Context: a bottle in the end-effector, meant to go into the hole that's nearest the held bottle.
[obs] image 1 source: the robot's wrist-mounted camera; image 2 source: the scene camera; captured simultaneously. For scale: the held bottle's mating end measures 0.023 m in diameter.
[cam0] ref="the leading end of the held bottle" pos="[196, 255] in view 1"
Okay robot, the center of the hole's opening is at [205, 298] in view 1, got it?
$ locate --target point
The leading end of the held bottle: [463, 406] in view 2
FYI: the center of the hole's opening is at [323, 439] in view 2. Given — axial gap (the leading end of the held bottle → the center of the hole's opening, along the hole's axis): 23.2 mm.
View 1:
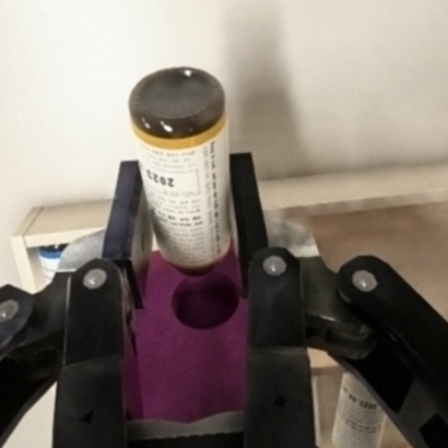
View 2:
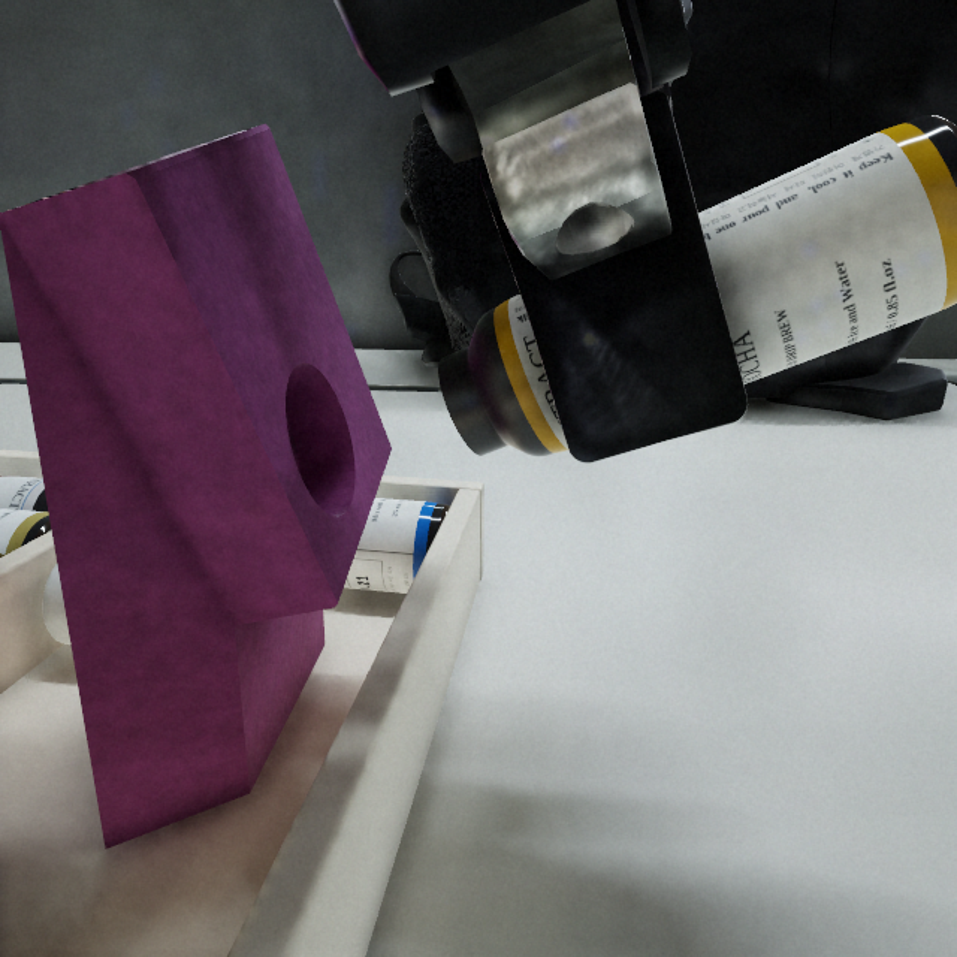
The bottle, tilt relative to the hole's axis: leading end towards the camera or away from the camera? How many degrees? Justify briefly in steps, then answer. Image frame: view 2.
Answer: If it were straight, the bottle would be seen about 79° from end-on
It's seen about 73° from end-on
Its back end leans 79 - 73 = 6° towards the camera, so its leading end points away from the camera
Answer: 6 degrees away
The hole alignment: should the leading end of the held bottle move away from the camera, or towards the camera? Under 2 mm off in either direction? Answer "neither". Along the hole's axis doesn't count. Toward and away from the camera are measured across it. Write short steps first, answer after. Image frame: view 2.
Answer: View 2: leading end at [463, 406], hole at [323, 439]
View 1: leading end at [196, 255], hole at [205, 298]
Let g be the gap along the axis, d the offset away from view 2's camera, and s the offset downward in view 2
s ≈ -0.2 mm
In view 2 it looks 21.5 mm out along the axis: 0.93 g + 0.38 d = 21.5
In view 1 it looks -0.1 mm across the axis (right is positive): -0.95 d + 0.31 s = -0.1
Solving: g = 23.1 mm, d = 0.0 mm
Answer: neither
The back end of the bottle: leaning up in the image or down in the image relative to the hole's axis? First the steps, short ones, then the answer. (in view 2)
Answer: Leading end at [463, 406]
50 mm back along its center line: [798, 267]
If it were straight, that would be at [807, 328]
The difference has a component of 60.0 px up in the image
At about 7.45 px/mm, that's 60.0 / 7.45 = 8.1 mm
Its back end leans asin(8.1 / 50) = 9° that way, so its leading end points down in the image
Answer: up
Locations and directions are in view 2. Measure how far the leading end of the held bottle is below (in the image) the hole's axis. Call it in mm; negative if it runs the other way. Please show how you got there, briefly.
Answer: Leading end at [463, 406], hole at [323, 439]
Gap along the axis ≈ 23.2 mm
Pushed straight in, it lands at [323, 438]
Its miss has a component of 1.1 px up in the image
Scale that way ≈ 6.35 px/mm
Offset = 1.1 / 6.35 = 0.2 mm
Answer: -0.2
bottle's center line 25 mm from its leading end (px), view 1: [190, 209]
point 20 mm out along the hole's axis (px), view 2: [443, 412]
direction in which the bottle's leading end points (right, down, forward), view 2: [-0.89, 0.34, 0.30]
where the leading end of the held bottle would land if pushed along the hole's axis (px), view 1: [204, 298]
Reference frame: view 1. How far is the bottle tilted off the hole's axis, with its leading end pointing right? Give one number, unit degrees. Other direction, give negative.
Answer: -2
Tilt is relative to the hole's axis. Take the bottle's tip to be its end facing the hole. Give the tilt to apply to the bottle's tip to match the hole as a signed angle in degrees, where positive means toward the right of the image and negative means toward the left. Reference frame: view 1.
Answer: +2°
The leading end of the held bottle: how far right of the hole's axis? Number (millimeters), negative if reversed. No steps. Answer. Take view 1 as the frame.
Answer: -0.1
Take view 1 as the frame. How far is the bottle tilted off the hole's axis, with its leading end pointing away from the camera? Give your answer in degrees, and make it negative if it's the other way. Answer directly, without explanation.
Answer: +11
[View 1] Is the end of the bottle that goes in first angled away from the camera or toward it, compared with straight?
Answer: away
